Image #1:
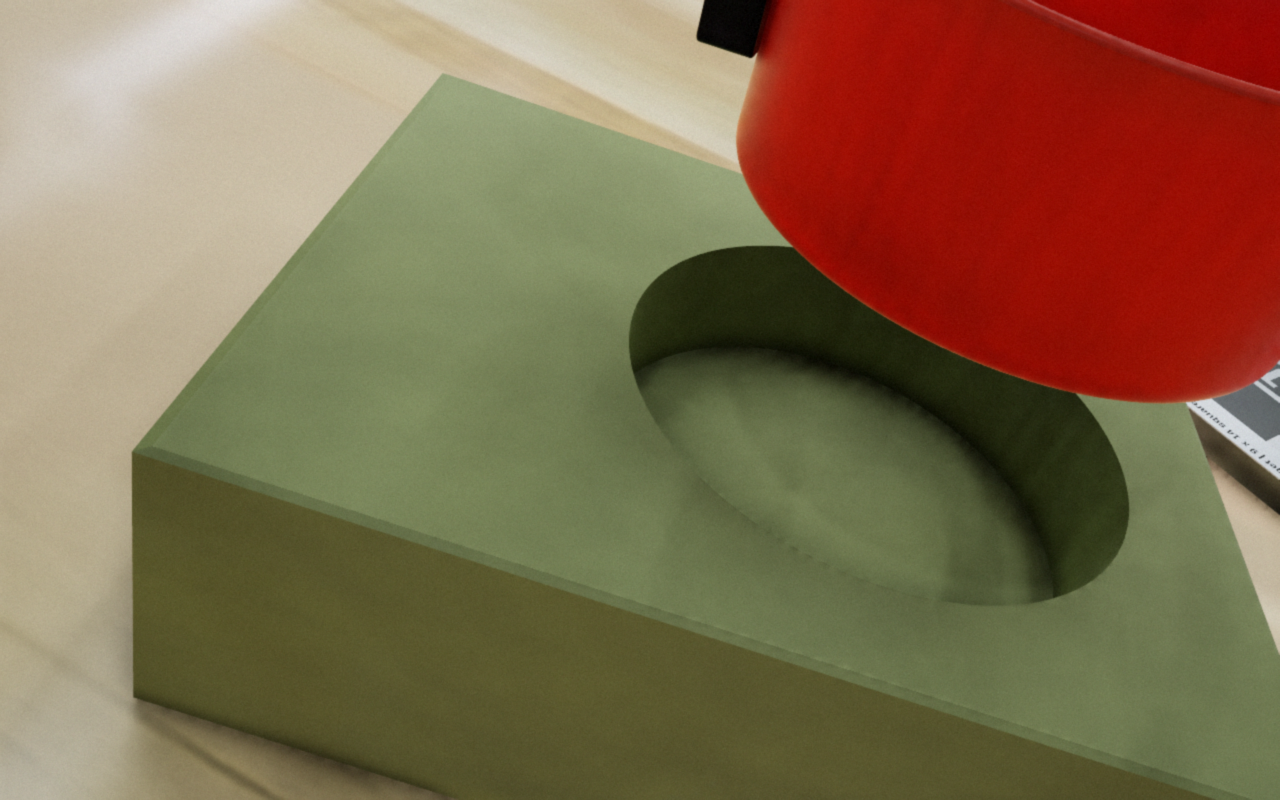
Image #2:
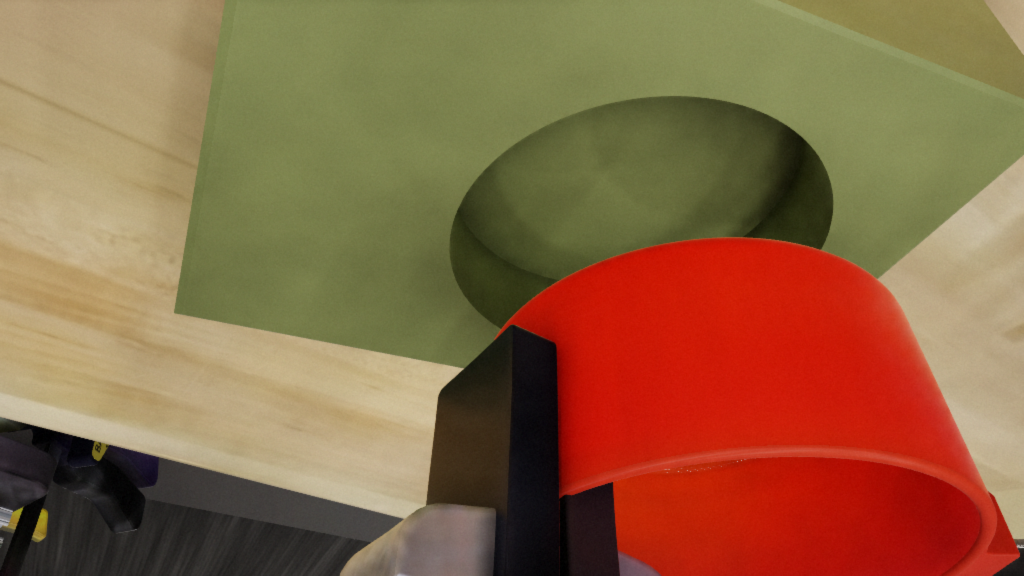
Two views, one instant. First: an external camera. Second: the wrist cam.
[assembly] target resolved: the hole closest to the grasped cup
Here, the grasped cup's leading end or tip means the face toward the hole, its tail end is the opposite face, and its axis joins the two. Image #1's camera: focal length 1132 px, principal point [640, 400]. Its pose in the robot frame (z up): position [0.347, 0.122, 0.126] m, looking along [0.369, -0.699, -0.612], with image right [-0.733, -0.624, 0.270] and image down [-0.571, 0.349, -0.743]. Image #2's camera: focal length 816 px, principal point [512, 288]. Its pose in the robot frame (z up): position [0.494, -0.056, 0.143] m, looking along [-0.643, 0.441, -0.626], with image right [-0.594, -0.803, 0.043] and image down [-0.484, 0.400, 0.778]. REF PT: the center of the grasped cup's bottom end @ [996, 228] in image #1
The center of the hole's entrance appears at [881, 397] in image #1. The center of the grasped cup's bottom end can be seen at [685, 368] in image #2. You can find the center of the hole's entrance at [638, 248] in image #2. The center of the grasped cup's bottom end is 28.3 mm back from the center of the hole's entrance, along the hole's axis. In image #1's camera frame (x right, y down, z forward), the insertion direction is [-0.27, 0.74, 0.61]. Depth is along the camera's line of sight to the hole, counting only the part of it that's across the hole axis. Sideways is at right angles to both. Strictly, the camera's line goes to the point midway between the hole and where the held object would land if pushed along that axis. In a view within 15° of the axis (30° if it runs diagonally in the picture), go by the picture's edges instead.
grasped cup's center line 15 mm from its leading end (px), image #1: [1052, 121]
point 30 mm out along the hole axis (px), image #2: [662, 380]
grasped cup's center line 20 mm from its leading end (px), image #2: [705, 475]
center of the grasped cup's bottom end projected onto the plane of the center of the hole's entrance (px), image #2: [659, 246]
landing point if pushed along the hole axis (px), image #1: [904, 395]
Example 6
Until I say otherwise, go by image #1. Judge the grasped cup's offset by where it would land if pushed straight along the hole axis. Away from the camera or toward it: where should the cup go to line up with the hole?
Toward it
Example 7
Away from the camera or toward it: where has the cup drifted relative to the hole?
Away from it
